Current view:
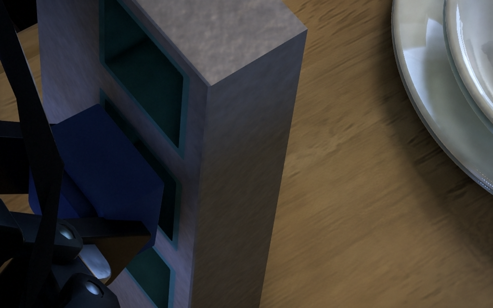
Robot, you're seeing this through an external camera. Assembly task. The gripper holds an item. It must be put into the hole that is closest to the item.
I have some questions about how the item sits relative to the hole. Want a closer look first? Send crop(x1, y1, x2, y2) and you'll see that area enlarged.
crop(10, 18, 300, 308)
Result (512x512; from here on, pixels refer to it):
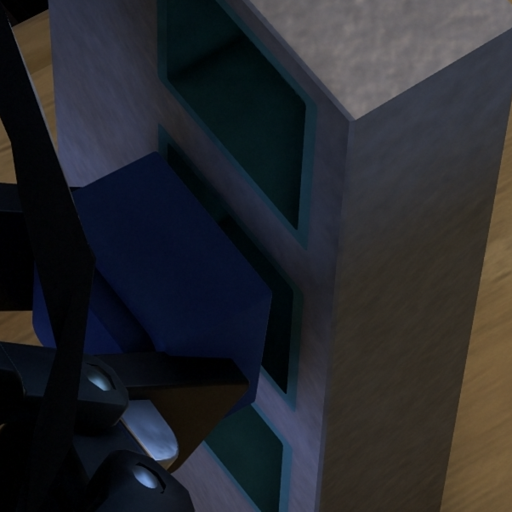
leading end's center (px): [207, 277]
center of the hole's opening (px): [228, 270]
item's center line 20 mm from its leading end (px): [99, 333]
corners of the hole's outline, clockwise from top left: [167, 141], [293, 290], [286, 395], [168, 252]
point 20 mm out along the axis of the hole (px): [122, 334]
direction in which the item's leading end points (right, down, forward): [0.79, -0.43, 0.43]
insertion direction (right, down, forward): [0.79, -0.49, 0.37]
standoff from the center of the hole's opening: 3.9 mm
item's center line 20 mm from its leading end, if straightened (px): [101, 341]
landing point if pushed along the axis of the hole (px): [227, 264]
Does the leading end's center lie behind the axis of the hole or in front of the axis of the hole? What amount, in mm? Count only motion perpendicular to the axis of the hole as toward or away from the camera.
in front, 1.4 mm
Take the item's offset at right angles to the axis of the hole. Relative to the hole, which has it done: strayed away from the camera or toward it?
toward
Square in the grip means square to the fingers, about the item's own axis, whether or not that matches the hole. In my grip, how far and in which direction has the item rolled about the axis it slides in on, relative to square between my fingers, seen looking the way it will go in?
2° counterclockwise
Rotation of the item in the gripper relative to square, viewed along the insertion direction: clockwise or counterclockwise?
Counterclockwise
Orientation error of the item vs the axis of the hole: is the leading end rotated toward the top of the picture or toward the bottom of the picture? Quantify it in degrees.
down, 3 deg
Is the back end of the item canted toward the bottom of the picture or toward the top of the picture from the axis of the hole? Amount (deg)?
up, 3 deg
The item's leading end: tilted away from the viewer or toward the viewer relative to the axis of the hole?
away
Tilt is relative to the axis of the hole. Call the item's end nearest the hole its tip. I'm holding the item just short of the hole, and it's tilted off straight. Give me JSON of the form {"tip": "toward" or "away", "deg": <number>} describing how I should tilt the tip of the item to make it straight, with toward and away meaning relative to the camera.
{"tip": "toward", "deg": 4}
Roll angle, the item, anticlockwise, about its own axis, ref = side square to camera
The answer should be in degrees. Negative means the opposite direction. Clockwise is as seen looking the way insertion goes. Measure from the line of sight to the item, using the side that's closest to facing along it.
+28
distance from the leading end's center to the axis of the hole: 1.6 mm
